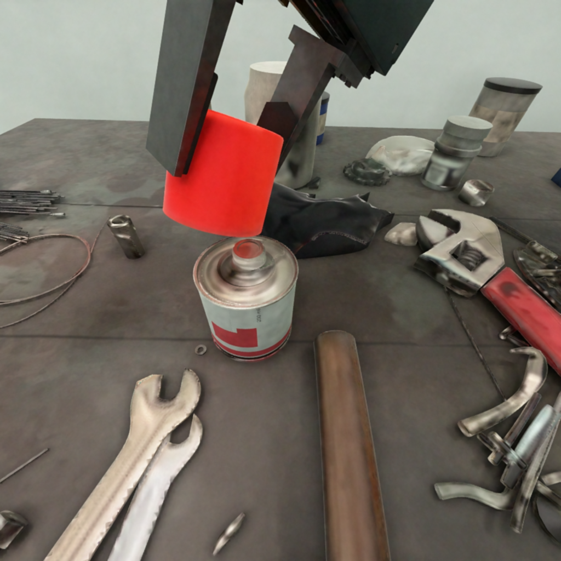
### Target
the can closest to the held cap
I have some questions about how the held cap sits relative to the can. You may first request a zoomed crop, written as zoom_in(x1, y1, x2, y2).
zoom_in(80, 80, 300, 300)
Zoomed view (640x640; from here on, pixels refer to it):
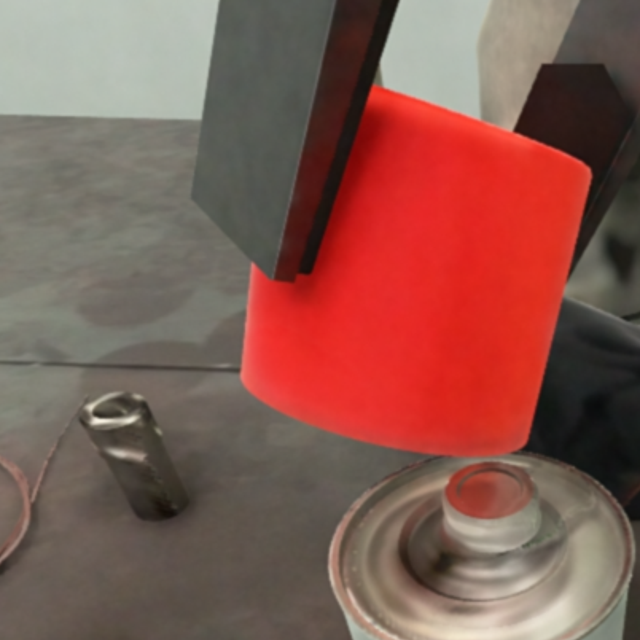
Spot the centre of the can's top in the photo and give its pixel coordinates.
x=489, y=489
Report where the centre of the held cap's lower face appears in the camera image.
x=392, y=402
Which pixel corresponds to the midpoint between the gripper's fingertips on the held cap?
x=400, y=261
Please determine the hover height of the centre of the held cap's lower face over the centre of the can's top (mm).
23.4 mm
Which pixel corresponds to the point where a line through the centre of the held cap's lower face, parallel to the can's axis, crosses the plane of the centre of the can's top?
x=408, y=490
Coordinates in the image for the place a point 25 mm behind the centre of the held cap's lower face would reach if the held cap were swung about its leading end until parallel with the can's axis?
x=370, y=283
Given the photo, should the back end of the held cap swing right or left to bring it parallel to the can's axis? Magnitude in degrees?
left, 18°
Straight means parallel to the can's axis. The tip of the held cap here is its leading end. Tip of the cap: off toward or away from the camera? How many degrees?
Toward, 19°
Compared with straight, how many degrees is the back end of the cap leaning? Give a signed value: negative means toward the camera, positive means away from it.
+19°
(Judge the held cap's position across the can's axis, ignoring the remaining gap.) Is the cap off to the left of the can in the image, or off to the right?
It's off to the left.
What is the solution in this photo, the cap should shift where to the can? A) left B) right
B
